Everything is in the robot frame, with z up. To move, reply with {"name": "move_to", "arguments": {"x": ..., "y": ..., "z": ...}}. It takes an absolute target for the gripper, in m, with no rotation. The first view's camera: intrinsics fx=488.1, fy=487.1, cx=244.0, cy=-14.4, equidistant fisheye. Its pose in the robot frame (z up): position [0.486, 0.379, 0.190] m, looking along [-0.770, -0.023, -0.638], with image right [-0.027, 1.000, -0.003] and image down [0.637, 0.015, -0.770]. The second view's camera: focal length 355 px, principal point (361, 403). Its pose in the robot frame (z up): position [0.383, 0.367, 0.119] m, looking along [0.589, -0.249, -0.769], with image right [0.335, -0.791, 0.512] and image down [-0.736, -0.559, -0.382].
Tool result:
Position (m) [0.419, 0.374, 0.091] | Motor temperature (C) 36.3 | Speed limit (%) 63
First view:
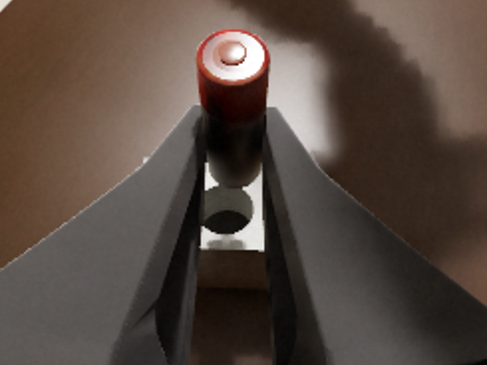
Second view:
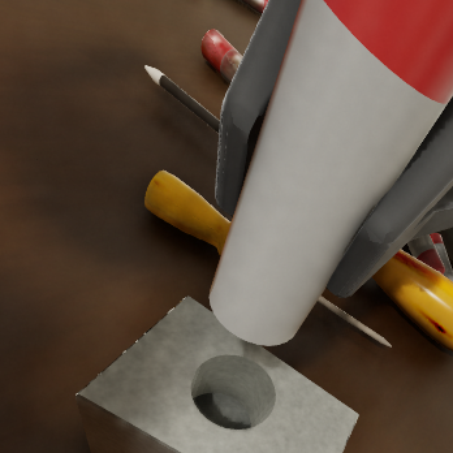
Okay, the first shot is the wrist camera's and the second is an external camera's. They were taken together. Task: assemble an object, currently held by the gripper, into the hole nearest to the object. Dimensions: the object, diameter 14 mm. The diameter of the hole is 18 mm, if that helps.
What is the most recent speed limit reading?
63%
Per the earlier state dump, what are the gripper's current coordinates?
[0.419, 0.374, 0.091]
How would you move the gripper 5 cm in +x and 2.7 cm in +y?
{"name": "move_to", "arguments": {"x": 0.469, "y": 0.401, "z": 0.091}}
